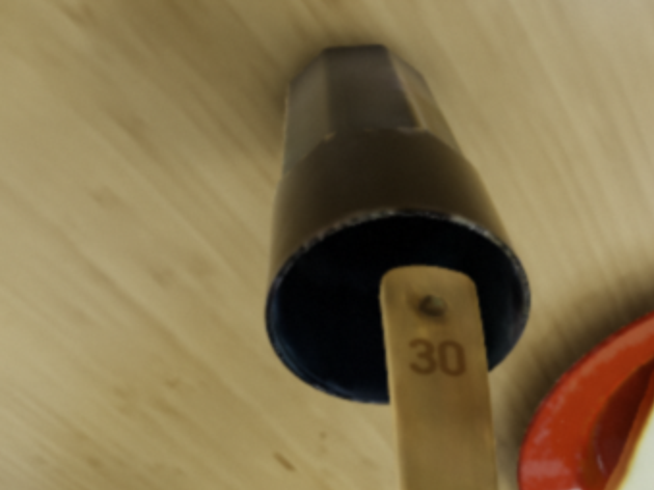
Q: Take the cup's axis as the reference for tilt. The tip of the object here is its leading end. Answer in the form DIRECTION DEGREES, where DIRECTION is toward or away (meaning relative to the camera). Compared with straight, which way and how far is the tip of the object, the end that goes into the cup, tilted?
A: toward 3
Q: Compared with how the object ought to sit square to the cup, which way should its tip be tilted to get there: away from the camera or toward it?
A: Away from the camera
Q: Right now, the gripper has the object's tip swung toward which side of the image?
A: Right
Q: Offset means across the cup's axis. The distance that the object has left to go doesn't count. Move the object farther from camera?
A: Yes
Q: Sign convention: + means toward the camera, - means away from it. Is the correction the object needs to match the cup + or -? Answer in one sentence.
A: The correction is -.
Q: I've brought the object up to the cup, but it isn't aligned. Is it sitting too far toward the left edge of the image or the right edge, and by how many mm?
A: The right edge, 9.0 mm
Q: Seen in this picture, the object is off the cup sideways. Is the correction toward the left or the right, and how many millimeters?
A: Toward the left, 9.0 mm
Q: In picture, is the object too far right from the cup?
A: Yes
